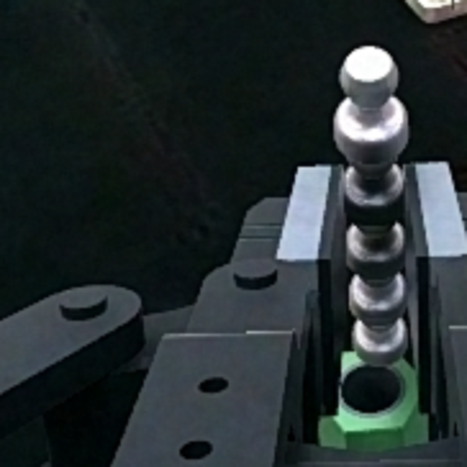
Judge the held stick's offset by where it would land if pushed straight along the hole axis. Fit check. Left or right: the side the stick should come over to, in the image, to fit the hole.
Left
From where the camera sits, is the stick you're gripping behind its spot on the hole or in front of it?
Behind
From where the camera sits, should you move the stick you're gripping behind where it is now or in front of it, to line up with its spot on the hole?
In front
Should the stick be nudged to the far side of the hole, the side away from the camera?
No
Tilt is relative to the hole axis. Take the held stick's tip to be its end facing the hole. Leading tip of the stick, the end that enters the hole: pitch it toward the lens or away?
Toward the lens
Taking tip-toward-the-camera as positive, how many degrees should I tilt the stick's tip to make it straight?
13 degrees
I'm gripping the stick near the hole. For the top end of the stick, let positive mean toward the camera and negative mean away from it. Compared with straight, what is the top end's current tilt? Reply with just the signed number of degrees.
13
